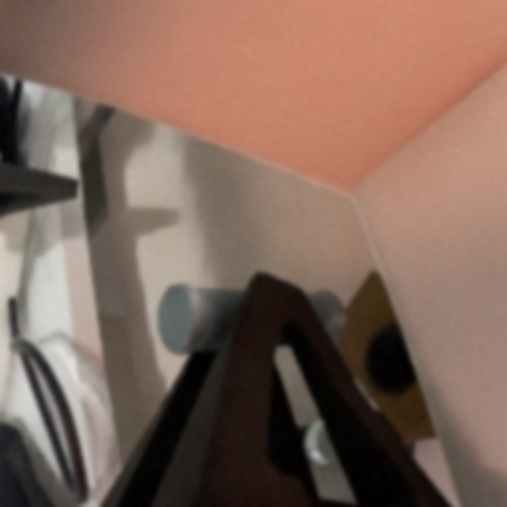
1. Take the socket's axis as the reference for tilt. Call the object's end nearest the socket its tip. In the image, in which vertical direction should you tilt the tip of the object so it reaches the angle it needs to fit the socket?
Down
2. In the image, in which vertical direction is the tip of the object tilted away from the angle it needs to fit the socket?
Up
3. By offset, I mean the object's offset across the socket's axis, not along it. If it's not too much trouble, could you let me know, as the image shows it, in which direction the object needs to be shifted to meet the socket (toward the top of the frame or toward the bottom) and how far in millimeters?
Toward the bottom of the frame, 10.6 mm
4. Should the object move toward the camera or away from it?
toward
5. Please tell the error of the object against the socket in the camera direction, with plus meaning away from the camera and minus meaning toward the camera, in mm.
+2.0 mm
